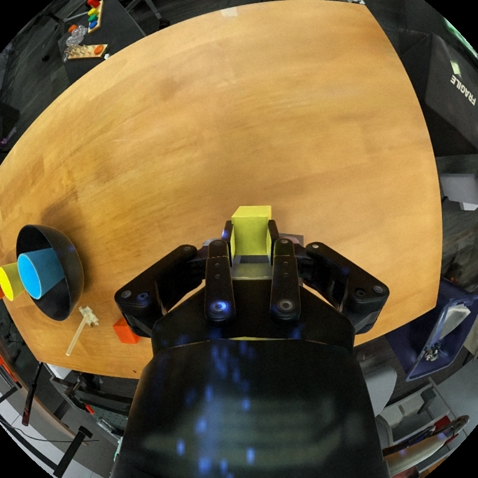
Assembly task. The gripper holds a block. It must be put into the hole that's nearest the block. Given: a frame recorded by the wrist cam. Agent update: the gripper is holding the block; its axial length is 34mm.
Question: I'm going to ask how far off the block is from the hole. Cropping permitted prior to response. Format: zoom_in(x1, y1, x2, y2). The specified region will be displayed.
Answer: zoom_in(190, 180, 290, 280)
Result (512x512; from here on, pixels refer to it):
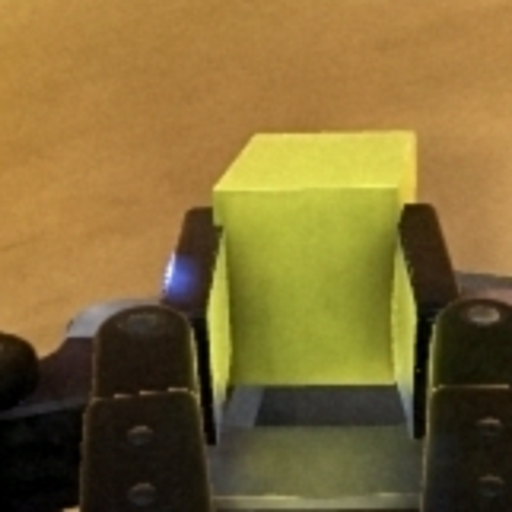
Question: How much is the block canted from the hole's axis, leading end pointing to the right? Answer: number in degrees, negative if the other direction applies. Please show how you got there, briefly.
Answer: Leading end at (324, 345)
30 mm back along its center line: (320, 180)
If it were straight, that would be at (320, 208)
The difference has a component of 1.7 px to the right
At about 6.41 px/mm, that's 1.7 / 6.41 = 0.3 mm
Its back end leans asin(0.3 / 30) = 1° that way, so its leading end points to the left
Answer: -1
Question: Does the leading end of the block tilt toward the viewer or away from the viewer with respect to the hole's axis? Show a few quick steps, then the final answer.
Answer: Leading end at (324, 345)
30 mm back along its center line: (320, 180)
If it were straight, that would be at (320, 208)
The difference has a component of 35.9 px away from the viewer
At about 3.95 px/mm, that's 35.9 / 3.95 = 9.1 mm
Its back end leans asin(9.1 / 30) = 18° that way, so its leading end points toward the viewer
Answer: Toward
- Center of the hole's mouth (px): (327, 360)
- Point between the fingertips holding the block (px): (312, 261)
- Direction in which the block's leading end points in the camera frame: [0.05, 0.90, 0.44]
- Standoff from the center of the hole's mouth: 3.8 mm
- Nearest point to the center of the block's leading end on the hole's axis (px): (326, 345)
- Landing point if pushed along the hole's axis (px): (325, 360)
